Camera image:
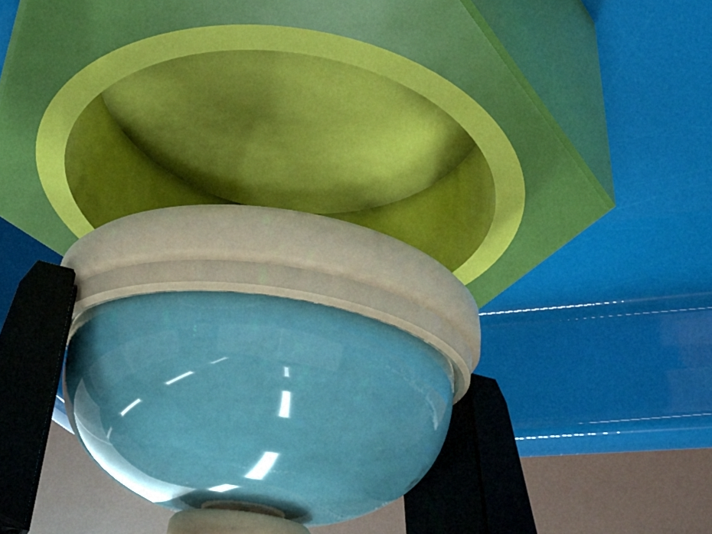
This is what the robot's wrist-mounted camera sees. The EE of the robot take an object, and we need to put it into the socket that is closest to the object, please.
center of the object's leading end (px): (270, 303)
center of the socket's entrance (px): (279, 204)
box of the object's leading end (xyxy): [63, 200, 479, 373]
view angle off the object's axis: 67 degrees
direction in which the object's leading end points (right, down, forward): [0.10, -0.89, 0.46]
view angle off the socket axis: 55 degrees
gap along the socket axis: 16.7 mm
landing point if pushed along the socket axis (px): (281, 219)
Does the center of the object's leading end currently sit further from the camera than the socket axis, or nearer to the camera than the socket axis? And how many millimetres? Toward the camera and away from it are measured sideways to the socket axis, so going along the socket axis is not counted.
further, 4.3 mm
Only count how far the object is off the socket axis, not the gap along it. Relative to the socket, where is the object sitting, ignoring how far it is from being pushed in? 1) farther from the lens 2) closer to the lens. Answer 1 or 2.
1
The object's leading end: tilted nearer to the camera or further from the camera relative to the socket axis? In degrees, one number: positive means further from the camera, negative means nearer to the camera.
-6
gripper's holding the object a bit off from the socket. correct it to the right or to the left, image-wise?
to the left
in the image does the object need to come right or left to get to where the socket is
left
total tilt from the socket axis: 6 degrees
